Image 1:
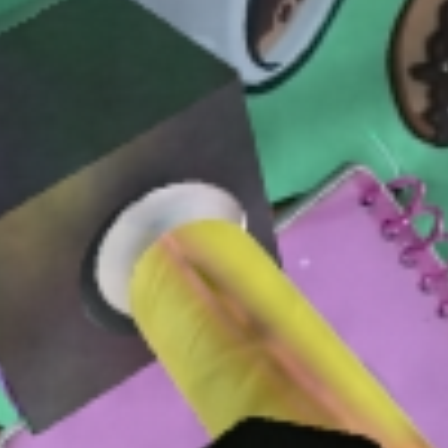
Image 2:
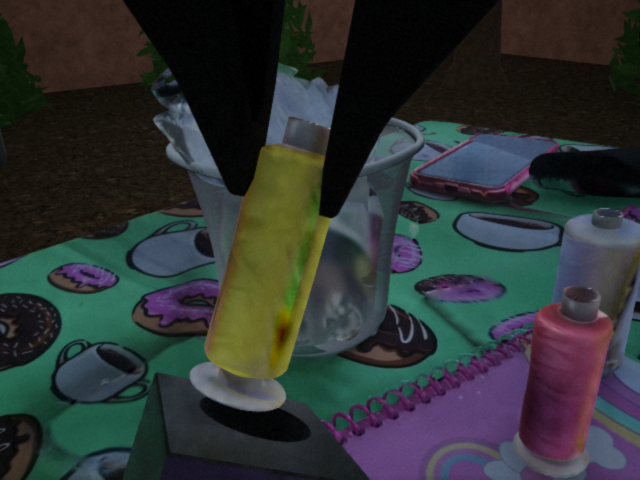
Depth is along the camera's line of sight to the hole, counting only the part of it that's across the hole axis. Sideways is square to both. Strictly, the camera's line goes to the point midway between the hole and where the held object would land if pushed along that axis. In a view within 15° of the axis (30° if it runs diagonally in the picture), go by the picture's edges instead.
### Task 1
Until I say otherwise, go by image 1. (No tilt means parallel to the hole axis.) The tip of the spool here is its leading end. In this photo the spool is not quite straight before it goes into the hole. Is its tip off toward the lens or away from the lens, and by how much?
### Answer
Away from the lens, 5.7°

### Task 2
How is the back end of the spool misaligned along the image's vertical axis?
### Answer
Tilted down

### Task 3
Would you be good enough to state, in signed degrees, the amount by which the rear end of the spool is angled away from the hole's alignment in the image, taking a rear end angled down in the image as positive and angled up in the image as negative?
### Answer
+6.1°

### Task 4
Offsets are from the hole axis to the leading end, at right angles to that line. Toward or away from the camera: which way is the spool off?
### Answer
Toward the camera

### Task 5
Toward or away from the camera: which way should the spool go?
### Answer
Away from the camera

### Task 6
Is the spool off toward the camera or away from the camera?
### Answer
toward the camera

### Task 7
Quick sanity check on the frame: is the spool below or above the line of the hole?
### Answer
Above
